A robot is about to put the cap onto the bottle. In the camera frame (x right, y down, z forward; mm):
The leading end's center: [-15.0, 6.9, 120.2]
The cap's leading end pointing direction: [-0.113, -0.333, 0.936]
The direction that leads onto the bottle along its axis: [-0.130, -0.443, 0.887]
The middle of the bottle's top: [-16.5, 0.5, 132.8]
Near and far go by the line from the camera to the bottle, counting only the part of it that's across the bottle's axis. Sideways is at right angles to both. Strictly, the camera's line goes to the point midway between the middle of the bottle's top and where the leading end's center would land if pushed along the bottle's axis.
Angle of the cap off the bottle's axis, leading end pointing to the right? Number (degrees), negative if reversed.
1

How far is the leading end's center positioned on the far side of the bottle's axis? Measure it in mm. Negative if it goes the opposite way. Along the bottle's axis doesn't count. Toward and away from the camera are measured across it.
0.2

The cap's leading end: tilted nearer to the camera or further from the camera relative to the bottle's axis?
further
